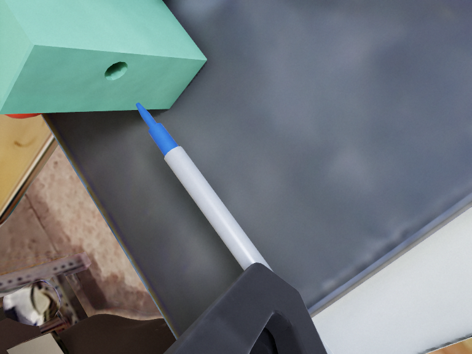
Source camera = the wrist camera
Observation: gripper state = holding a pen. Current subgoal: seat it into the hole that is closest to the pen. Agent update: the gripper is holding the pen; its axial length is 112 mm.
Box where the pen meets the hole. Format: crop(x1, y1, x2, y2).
crop(80, 40, 270, 230)
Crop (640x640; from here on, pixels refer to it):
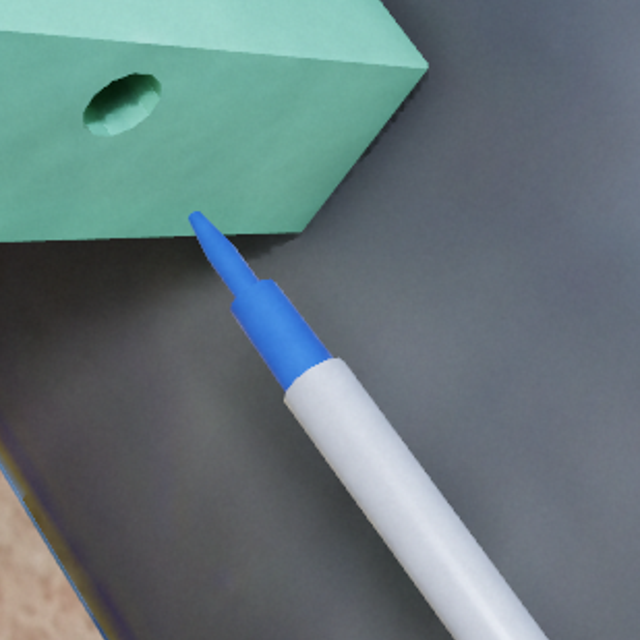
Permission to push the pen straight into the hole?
No. Shift the pen 2.5 mm closer to the camera. Then slide it straight in.
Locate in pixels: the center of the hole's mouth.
(122, 105)
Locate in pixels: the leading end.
(194, 215)
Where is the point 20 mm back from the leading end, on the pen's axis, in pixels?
(328, 400)
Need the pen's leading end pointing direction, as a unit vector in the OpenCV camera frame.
[-0.58, -0.77, 0.25]
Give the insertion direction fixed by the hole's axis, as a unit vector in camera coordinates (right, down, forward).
[-0.56, -0.78, 0.27]
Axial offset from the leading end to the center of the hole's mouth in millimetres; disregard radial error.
10.7 mm
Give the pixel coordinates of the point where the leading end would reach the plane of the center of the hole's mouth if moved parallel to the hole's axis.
(129, 120)
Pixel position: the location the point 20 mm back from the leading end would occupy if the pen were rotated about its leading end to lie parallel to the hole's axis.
(322, 402)
